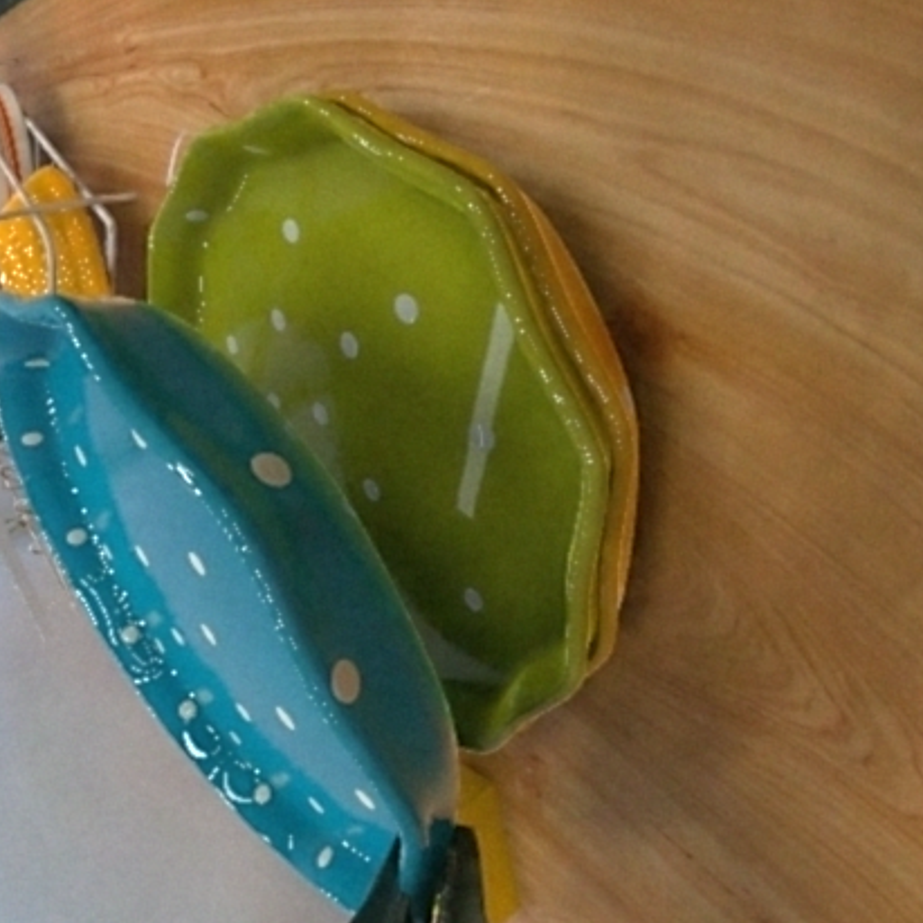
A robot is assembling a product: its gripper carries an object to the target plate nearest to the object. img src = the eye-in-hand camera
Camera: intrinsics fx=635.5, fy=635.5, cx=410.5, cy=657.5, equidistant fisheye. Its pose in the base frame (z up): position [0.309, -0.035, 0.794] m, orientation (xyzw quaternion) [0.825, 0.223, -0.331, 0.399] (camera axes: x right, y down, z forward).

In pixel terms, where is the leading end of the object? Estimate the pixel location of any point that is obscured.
(227, 599)

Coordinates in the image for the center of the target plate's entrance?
(296, 462)

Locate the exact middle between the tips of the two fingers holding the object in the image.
(432, 865)

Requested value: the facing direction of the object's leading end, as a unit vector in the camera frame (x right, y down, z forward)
[0.69, -0.57, 0.46]

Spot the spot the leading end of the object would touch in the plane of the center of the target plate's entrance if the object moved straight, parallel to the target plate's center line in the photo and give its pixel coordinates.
(320, 546)

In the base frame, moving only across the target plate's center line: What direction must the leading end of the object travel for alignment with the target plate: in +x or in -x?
-x

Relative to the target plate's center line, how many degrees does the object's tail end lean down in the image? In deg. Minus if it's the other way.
4

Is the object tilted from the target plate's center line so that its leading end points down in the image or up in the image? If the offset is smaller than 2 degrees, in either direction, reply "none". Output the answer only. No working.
up

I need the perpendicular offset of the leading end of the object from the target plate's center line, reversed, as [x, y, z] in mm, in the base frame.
[-11.1, 25.4, 0.0]

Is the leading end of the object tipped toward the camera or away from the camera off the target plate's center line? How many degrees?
away, 1 degree

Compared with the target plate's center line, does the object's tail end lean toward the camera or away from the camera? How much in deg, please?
toward, 1 degree

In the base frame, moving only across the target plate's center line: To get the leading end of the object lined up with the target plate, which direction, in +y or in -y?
+y

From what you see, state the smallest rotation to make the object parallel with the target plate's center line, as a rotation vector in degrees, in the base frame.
[-2, -3, 0]

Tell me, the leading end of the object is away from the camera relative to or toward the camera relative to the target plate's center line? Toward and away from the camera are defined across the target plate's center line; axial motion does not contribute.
away

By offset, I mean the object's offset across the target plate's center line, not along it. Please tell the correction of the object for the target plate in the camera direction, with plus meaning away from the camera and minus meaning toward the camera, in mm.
-11 mm

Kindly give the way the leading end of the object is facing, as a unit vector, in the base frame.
[-0.06, 0.03, -1.00]
